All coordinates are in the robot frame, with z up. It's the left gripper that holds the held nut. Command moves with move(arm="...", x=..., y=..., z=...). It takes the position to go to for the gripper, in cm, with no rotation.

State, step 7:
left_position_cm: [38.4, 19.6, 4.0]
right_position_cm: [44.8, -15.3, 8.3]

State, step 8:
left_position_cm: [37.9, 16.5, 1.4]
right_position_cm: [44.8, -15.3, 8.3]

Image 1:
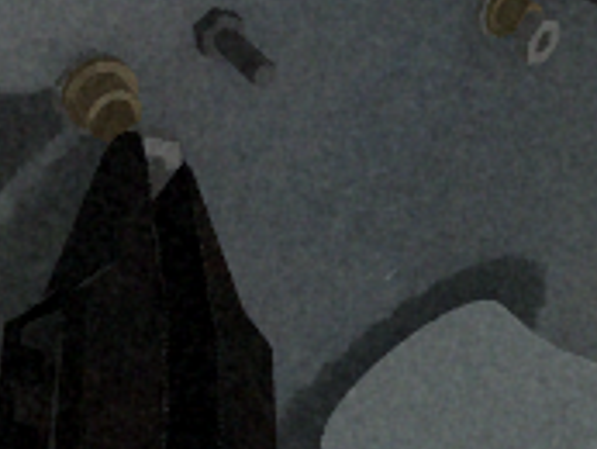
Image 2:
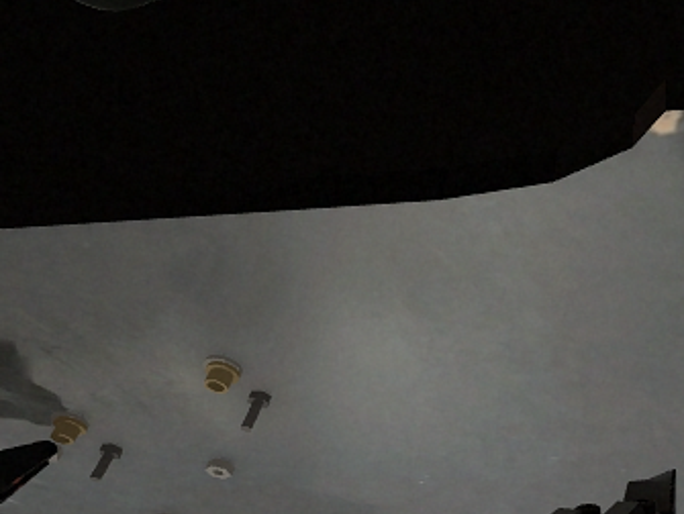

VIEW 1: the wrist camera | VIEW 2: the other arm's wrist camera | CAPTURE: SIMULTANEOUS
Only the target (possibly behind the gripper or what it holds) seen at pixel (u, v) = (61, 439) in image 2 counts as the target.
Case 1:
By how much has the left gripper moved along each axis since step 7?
[-0.5, -3.1, -2.6]
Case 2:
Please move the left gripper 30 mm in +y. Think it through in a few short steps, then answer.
Now at [37.9, 16.5, 1.4]
Move by [0.0, 3.0, 0.0]
x: 37.9 + 0.0 = 37.9
y: 16.5 + 3.0 = 19.5
z: 1.4 + 0.0 = 1.4
Final answer: move(arm="left", x=37.9, y=19.5, z=1.4)
